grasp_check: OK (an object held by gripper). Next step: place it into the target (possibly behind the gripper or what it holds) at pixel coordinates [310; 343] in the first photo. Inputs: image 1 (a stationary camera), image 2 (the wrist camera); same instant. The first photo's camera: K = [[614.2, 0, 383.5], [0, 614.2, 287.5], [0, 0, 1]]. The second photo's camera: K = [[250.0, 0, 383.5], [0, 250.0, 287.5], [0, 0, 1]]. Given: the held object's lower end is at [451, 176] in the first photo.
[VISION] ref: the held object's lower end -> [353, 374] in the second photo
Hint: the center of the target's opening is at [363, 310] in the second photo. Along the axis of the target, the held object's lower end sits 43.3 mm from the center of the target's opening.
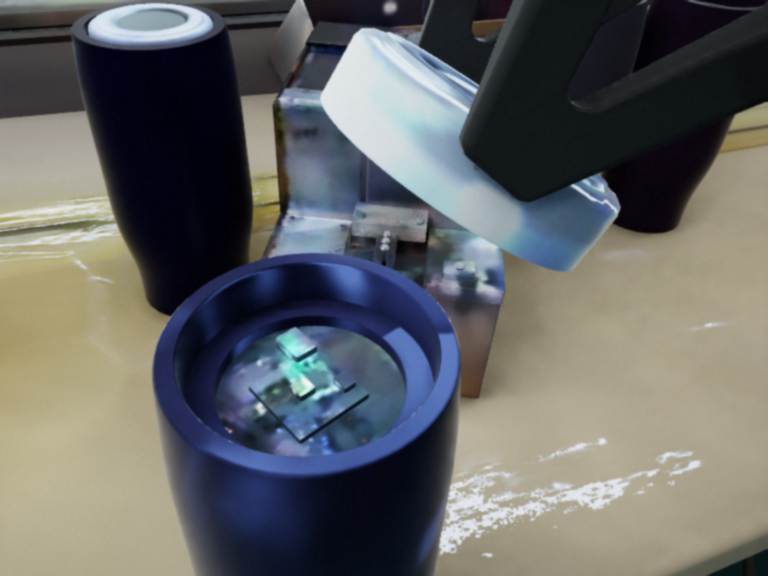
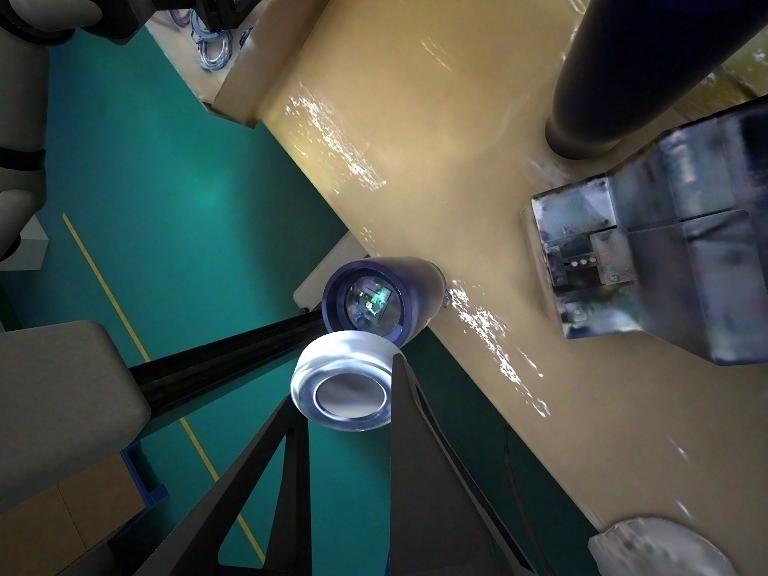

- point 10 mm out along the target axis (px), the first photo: [308, 312]
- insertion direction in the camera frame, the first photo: [-0.05, 0.76, 0.65]
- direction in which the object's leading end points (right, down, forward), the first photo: [-0.53, 0.76, 0.38]
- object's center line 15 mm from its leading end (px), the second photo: [351, 398]
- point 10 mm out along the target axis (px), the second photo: [356, 313]
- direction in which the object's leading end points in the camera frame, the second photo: [-0.02, -0.49, 0.87]
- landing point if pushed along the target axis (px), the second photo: [383, 347]
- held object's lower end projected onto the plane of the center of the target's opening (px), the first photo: [430, 330]

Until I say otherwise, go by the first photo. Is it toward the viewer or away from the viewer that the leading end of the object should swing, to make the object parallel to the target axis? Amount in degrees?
away, 14 degrees

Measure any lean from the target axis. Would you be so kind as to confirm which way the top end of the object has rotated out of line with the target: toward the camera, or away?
Away

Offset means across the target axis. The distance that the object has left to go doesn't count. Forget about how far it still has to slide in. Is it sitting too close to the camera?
No

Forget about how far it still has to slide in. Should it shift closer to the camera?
Yes
